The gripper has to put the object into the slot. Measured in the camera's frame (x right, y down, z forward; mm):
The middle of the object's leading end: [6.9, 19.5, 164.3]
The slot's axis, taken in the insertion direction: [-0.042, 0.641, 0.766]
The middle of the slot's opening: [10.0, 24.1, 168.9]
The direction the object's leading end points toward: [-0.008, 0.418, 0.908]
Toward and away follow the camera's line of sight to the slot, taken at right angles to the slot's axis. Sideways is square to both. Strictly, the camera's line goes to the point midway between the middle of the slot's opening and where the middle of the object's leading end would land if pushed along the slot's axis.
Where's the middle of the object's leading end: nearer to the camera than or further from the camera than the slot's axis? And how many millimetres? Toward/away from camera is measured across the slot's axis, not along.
0 mm
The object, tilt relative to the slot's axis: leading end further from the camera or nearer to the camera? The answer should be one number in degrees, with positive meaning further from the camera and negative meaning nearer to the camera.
15
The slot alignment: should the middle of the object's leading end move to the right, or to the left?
Right
